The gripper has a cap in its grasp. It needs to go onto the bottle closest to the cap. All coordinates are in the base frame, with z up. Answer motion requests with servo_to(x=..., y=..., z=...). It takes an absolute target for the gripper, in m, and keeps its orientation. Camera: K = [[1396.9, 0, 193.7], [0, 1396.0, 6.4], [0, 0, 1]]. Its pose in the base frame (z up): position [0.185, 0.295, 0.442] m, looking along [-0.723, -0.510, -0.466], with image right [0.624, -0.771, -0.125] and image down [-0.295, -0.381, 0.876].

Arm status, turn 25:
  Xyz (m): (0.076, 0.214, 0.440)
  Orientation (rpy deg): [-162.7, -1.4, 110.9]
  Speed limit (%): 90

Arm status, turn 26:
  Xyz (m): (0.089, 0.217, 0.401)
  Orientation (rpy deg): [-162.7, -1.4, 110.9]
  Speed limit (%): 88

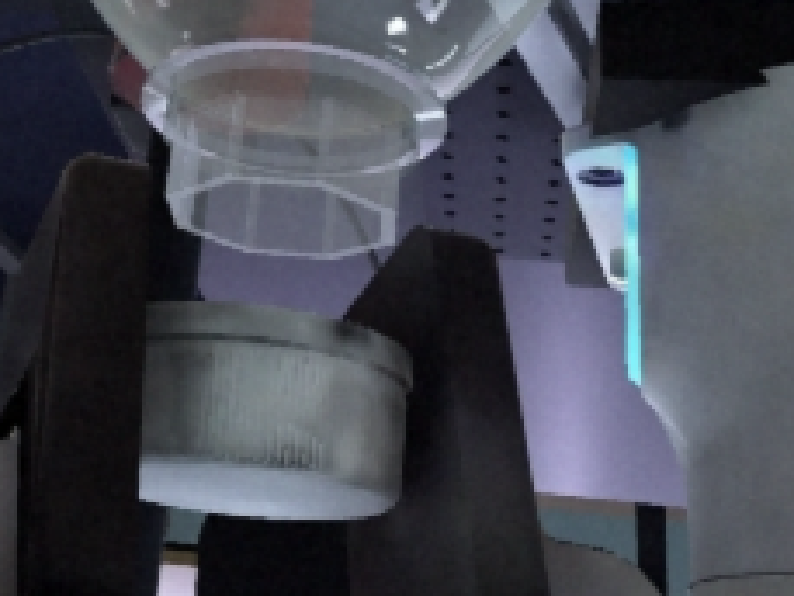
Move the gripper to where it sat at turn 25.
servo_to(x=0.076, y=0.214, z=0.440)
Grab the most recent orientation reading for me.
[-162.7, -1.4, 110.9]
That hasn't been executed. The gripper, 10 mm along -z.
servo_to(x=0.089, y=0.217, z=0.391)
